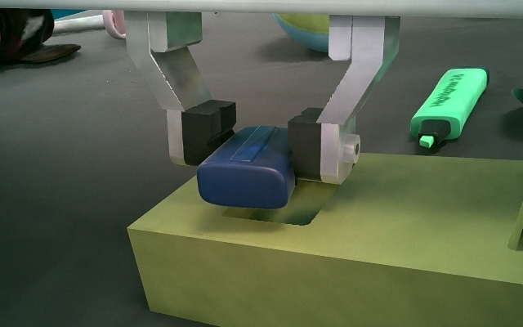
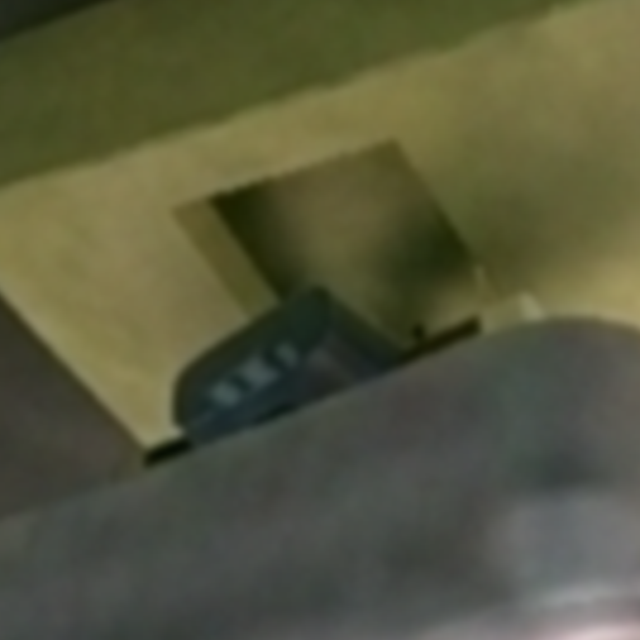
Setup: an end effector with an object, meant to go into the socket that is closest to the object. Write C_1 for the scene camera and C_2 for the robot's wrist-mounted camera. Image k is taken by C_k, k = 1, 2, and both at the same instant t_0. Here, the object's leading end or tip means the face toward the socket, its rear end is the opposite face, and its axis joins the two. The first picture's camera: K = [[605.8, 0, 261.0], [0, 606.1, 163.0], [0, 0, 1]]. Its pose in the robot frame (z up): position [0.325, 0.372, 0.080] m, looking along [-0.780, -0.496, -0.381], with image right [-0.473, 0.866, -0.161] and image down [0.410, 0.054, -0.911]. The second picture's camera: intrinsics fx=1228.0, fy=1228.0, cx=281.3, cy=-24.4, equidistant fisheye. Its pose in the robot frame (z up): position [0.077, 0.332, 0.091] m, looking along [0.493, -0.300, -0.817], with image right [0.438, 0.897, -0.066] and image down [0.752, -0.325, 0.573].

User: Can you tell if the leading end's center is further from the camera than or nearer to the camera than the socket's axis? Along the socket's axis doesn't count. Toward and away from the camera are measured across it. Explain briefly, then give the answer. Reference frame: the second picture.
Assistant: The second picture: leading end at (359, 403), socket at (361, 294)
The first picture: leading end at (259, 183), socket at (293, 188)
Let g be the gap along the axis, d the offset away from the second picture's camera, and s the offset to the right in the second picture
s ≈ 0.1 mm
In the second picture it looks 13.1 mm out along the axis: 0.76 g + 0.65 d = 13.1
In the first picture it looks 3.0 mm out along the axis: 0.91 g - 0.25 d - 0.34 s = 3.0
Solving: g = 6.7 mm, d = 12.3 mm
So: Further
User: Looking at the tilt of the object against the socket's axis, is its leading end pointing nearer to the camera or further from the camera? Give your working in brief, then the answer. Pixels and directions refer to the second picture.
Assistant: If it were straight, the object would be seen about 55° from end-on
It's seen about 47° from end-on
Its rear end leans 55 - 47 = 8° nearer to the camera, so its leading end points further from the camera
So: Further
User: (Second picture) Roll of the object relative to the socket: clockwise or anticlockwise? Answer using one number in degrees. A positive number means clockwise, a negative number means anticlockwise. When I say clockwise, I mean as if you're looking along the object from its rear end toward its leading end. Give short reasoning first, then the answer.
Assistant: Across its leading end, its midline runs from (285, 444) to (437, 358)
Matched to the socket, that would run from (271, 430) to (449, 373)
So it's rolled about 15° anticlockwise
So: -15
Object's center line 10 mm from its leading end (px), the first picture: (258, 151)
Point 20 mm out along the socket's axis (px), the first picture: (284, 128)
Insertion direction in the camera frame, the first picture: [0.16, 0.91, 0.38]
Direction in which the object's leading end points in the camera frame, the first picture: [0.02, 0.93, 0.36]
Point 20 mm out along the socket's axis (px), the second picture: (357, 439)
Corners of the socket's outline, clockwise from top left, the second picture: (161, 209), (409, 133), (537, 364), (323, 416)
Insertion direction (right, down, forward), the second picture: [0.07, -0.57, 0.82]
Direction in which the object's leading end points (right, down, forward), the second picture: [0.01, -0.46, 0.89]
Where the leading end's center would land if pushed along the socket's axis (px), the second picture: (360, 358)
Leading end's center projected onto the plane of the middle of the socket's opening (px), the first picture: (262, 203)
